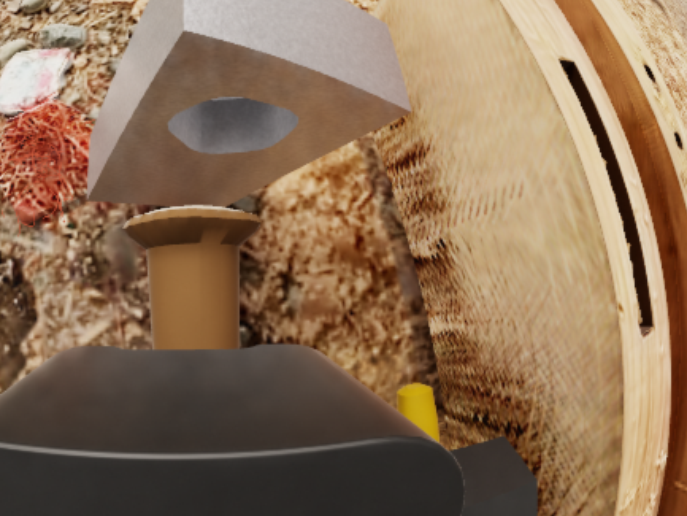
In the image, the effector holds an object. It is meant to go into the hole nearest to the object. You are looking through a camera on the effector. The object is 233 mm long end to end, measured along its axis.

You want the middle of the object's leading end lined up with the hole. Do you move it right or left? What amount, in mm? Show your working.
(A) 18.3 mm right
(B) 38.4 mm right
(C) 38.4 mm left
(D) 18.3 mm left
Leading end at (191, 212), hole at (233, 129)
Gap along the axis ≈ 36.1 mm
Pushed straight in, it lands at (189, 130)
Its miss has a component of 43.7 px left
Scale that way ≈ 2.39 px/mm
Offset = 43.7 / 2.39 = 18.3 mm
=> A

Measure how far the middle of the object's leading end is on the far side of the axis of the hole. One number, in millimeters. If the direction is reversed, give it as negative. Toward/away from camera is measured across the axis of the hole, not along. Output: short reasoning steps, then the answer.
Leading end at (191, 212), hole at (233, 129)
Gap along the axis ≈ 36.1 mm
Pushed straight in, it lands at (189, 130)
Its miss has a component of 1.0 px towards the camera
Scale that way ≈ 1.05 px/mm
Offset = 1.0 / 1.05 = 1.0 mm
=> -1.0

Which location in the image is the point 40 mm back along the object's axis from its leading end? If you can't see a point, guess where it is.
(195, 314)

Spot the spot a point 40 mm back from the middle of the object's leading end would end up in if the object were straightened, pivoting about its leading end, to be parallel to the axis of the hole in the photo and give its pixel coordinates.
(194, 314)
